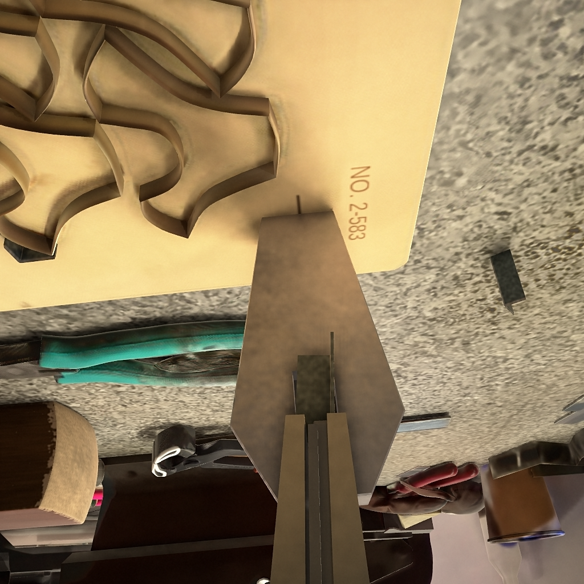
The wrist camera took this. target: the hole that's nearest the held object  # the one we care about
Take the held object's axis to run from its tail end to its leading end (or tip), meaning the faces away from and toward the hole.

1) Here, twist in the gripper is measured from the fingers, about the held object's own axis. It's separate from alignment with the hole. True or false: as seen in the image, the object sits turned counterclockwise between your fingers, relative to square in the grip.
False
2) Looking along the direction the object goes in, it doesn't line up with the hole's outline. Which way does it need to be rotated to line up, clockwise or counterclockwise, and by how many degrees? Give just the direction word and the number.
counterclockwise 6
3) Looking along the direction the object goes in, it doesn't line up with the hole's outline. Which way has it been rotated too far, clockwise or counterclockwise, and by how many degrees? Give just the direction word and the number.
clockwise 6
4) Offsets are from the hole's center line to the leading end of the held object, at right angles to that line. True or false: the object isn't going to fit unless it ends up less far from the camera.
True
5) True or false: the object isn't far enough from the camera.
False
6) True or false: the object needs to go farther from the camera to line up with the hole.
False
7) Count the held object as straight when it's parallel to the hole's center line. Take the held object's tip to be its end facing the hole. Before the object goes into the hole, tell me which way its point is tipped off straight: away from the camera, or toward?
Toward
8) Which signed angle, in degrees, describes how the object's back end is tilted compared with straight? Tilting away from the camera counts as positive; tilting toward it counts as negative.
+8°
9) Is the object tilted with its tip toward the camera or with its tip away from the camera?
It's tilted 8° with its tip toward the camera.
